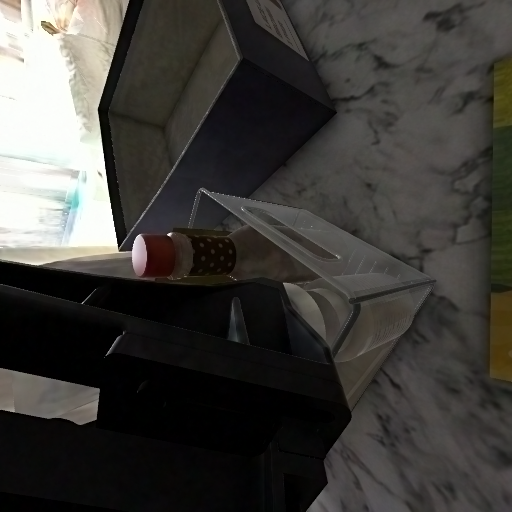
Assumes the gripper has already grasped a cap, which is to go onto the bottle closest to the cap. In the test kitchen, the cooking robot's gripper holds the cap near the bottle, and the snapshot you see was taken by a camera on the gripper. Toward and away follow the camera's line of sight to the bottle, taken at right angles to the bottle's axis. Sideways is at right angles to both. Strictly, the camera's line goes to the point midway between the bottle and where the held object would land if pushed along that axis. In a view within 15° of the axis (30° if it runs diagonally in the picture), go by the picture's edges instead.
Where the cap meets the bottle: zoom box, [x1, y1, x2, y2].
[240, 220, 400, 380]
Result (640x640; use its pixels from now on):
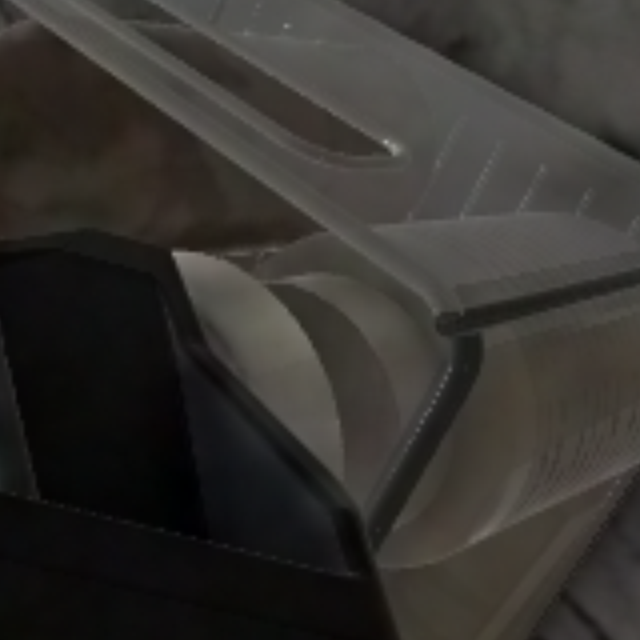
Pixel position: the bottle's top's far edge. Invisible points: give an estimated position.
[183, 442]
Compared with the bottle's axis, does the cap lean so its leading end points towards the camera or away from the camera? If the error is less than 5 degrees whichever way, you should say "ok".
ok
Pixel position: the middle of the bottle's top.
[279, 417]
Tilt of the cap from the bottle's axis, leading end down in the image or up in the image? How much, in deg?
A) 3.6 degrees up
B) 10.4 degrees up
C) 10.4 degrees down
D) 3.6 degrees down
A
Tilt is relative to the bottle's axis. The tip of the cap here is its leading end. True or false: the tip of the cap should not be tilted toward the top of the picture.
True
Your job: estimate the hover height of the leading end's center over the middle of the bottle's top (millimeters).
17 mm
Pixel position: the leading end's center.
[198, 416]
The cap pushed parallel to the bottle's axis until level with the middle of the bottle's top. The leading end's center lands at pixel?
[273, 397]
